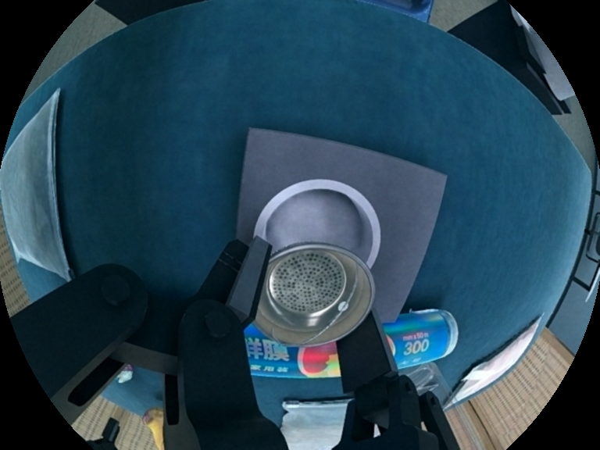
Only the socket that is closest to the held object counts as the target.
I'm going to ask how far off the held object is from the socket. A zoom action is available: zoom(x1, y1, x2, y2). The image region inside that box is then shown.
zoom(240, 170, 450, 380)
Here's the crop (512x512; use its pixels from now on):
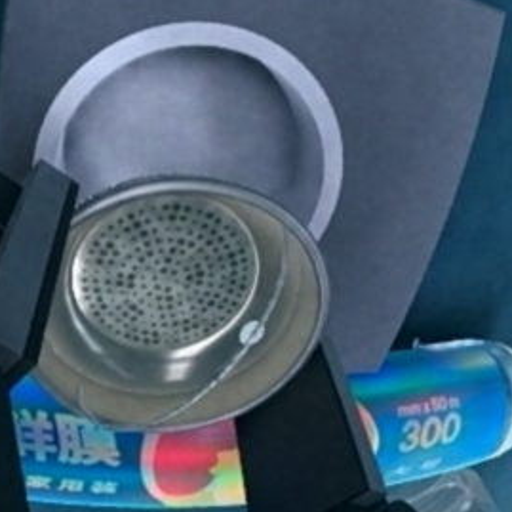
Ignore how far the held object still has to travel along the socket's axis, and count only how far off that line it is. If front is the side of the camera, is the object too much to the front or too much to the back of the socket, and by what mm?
Too much to the back, 8.6 mm.
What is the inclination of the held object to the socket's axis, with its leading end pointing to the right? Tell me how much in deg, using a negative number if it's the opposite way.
-1
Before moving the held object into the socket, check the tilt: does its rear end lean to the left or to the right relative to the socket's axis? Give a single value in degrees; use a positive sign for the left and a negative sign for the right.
-1
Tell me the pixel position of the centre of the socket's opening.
[193, 184]
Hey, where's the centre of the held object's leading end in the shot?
[165, 278]
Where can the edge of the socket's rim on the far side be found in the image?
[216, 294]
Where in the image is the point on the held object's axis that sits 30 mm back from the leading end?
[188, 398]
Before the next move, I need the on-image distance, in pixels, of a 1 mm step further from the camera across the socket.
4.4
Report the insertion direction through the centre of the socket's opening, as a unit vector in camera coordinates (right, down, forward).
[-0.05, -0.30, 0.95]
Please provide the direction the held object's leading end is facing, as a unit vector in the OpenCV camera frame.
[-0.07, -0.30, 0.95]
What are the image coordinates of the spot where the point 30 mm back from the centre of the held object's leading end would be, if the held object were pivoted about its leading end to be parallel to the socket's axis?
[184, 399]
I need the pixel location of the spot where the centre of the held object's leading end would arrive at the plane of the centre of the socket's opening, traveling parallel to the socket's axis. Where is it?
[158, 230]
